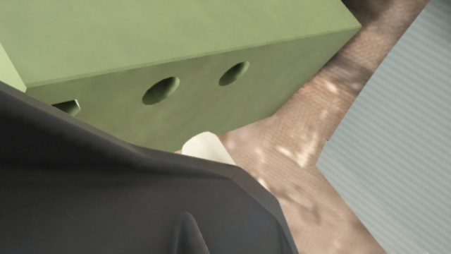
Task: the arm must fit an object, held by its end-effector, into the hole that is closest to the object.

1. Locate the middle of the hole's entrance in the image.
(161, 91)
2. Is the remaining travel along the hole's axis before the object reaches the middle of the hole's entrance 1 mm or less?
no
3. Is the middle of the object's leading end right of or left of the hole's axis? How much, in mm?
0.3 mm right
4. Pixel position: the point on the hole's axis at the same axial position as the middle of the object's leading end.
(192, 138)
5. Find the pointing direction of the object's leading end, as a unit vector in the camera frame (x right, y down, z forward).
[-0.54, -0.81, 0.22]
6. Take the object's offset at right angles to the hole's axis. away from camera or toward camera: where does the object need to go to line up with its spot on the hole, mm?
toward camera, 1.7 mm
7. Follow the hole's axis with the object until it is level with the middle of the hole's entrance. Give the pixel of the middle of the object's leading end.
(164, 93)
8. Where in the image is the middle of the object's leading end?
(194, 139)
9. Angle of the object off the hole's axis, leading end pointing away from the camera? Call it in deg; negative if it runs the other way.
-1.5
